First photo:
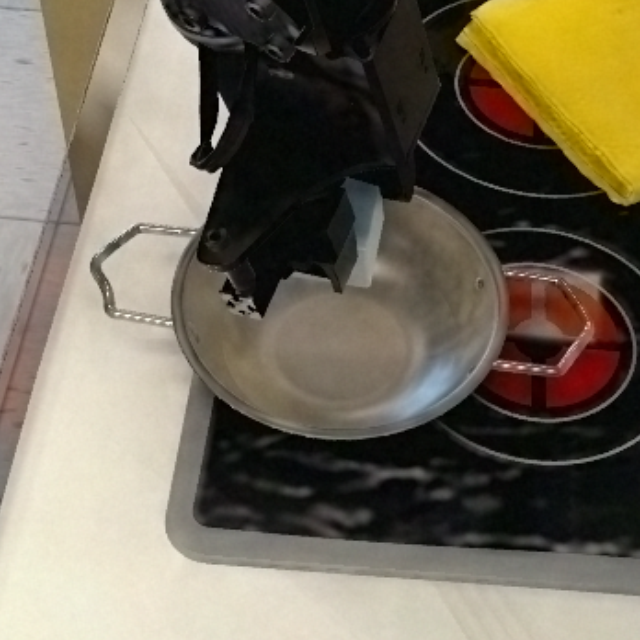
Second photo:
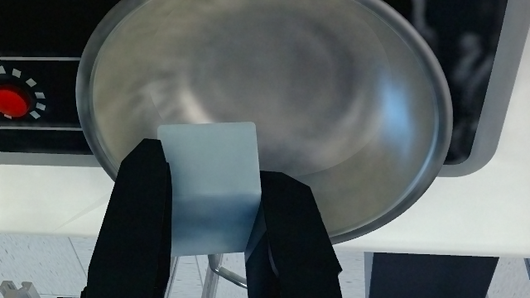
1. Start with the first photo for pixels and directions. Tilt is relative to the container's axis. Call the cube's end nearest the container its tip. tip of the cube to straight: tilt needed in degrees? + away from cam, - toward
-11°
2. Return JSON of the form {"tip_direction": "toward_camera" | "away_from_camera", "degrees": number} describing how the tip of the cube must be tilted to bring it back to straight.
{"tip_direction": "toward_camera", "degrees": 11}
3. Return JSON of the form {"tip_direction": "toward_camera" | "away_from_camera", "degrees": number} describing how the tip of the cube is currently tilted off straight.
{"tip_direction": "away_from_camera", "degrees": 11}
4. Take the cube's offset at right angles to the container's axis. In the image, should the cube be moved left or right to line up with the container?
Right
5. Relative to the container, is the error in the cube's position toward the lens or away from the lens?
Away from the lens
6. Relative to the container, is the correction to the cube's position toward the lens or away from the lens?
Toward the lens
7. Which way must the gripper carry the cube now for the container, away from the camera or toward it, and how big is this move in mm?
Toward the camera, 13 mm.
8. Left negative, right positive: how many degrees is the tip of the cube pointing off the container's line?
4°
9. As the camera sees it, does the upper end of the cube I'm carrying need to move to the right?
Yes
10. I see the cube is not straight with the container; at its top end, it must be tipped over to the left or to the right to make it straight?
It must be tipped to the right.
